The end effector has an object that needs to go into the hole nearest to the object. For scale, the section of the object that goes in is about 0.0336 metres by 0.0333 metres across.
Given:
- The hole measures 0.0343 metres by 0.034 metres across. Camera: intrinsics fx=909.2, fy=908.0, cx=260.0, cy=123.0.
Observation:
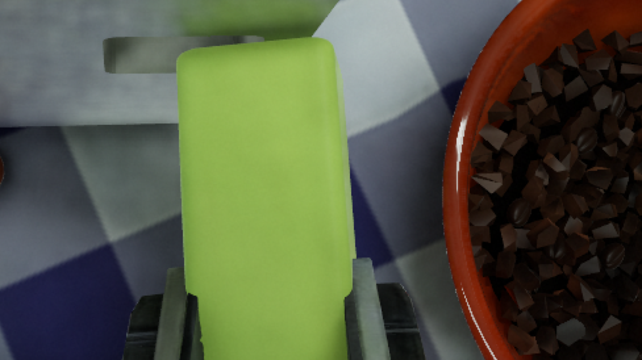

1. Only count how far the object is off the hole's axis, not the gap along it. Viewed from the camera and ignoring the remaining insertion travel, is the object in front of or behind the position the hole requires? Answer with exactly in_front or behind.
in_front
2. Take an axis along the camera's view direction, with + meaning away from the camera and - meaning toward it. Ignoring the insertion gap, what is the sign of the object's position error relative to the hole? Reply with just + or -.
-
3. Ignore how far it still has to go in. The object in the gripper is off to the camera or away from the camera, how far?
To the camera, 2.9 mm.
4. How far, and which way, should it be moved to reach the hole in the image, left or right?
18.5 mm left
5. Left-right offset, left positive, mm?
-18.5 mm
